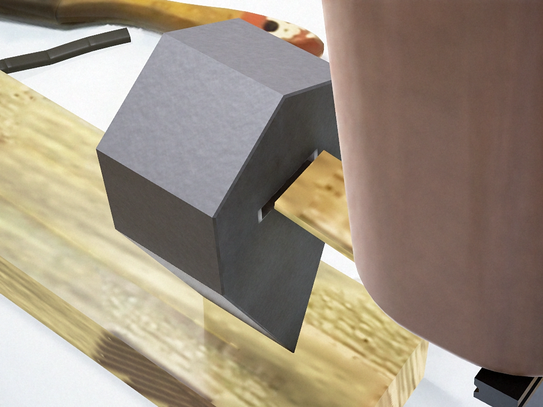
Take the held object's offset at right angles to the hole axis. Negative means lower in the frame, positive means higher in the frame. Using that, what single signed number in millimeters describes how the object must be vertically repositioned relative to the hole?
-2.9 mm
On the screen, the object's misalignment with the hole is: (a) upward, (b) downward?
(a) upward
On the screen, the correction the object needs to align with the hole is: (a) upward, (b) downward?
(b) downward
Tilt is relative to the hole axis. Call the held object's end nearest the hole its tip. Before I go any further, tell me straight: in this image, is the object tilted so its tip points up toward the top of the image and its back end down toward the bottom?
Yes
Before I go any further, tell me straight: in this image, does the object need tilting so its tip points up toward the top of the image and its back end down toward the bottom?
No
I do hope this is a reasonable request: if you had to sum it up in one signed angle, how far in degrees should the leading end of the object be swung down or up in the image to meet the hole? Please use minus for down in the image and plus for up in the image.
-4°
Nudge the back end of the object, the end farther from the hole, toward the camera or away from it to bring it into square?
Toward the camera
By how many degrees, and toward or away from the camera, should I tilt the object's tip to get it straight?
6 degrees, away from the camera.
